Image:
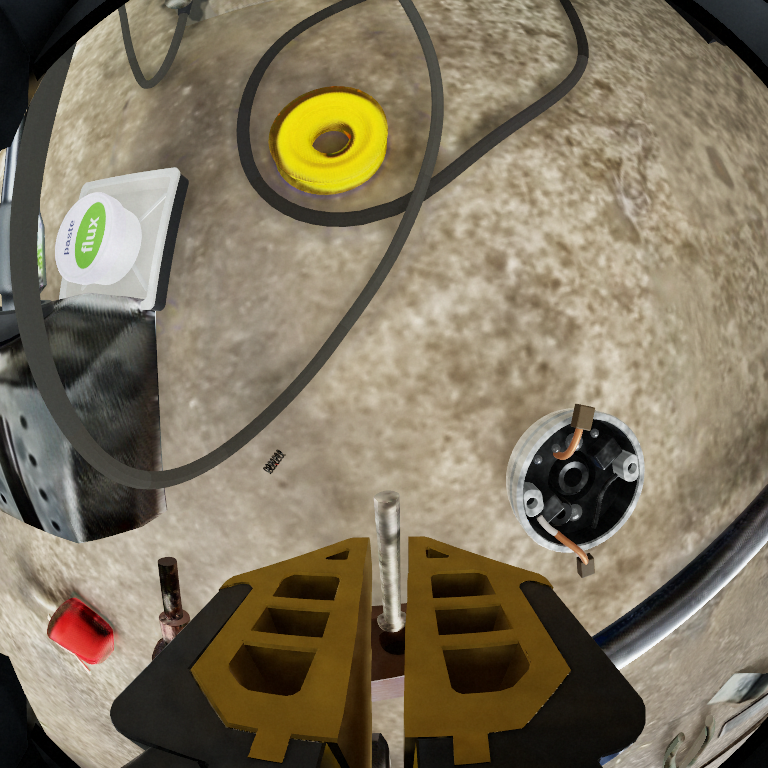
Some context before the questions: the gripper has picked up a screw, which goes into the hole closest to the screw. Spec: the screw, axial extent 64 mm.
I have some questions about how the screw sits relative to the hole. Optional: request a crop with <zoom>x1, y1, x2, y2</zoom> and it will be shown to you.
<zoom>320, 550, 440, 670</zoom>
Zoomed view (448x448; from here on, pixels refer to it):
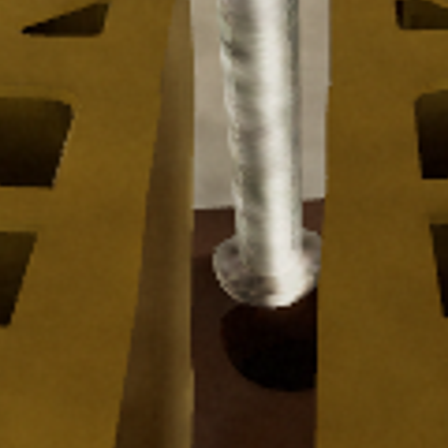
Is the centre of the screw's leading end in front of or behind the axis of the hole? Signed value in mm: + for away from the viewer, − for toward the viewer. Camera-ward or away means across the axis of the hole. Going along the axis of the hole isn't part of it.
+5.4
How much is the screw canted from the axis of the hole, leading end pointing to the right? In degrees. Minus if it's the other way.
-1.3
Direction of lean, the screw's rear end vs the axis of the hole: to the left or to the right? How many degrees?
1.3° right
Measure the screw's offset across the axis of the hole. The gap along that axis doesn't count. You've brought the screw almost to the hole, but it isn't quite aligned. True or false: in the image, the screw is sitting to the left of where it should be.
True
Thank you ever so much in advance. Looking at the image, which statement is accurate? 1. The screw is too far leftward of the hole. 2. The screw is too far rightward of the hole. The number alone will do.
1
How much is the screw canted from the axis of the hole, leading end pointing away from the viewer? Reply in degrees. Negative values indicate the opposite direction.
-1.6
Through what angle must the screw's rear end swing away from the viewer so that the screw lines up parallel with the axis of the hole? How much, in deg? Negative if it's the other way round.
-1.6
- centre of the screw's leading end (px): (272, 272)
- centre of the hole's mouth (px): (295, 338)
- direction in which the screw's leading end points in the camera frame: [0.04, 0.85, 0.52]
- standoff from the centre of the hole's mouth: 3.3 mm
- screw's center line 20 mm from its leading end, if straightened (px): (262, 179)
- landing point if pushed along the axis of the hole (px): (273, 285)
